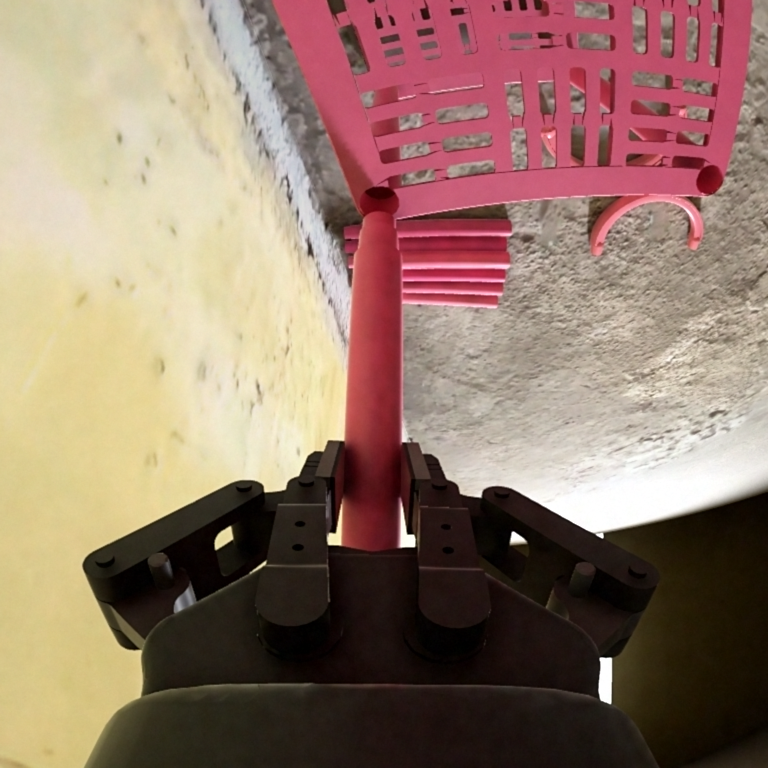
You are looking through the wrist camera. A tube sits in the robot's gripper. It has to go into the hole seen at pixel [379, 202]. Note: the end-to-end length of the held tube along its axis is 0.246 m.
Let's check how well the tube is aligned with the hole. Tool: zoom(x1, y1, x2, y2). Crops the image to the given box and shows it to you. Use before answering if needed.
zoom(290, 140, 460, 310)
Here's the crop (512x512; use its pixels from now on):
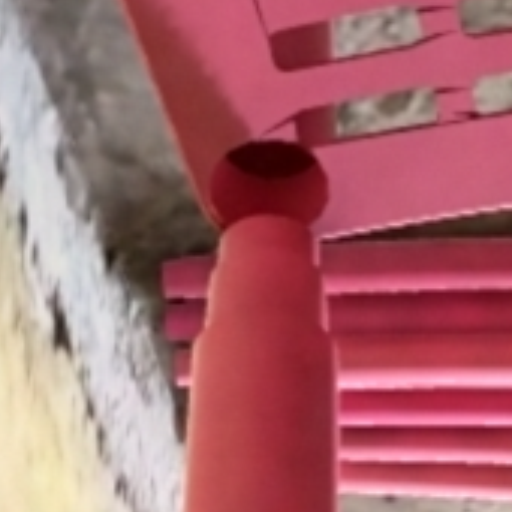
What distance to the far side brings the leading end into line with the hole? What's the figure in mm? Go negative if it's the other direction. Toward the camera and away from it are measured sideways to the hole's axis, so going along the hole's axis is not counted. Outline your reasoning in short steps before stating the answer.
Leading end at (269, 247), hole at (269, 189)
Gap along the axis ≈ 2.8 mm
Pushed straight in, it lands at (269, 239)
Its miss has a component of 49.8 px to the far side
Scale that way ≈ 4.53 px/mm
Offset = 49.8 / 4.53 = 11.0 mm
Final answer: -11.0
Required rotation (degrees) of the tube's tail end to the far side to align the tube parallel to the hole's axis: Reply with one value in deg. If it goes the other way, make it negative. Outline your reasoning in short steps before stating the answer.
If it were straight, the tube would be seen about 34° from end-on
It's seen about 49° from end-on
Its tail end leans 49 - 34 = 15° to the far side, so its leading end points to the near side
Final answer: -15
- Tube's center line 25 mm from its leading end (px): (265, 356)
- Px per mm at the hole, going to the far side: 4.7
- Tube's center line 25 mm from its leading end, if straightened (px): (264, 330)
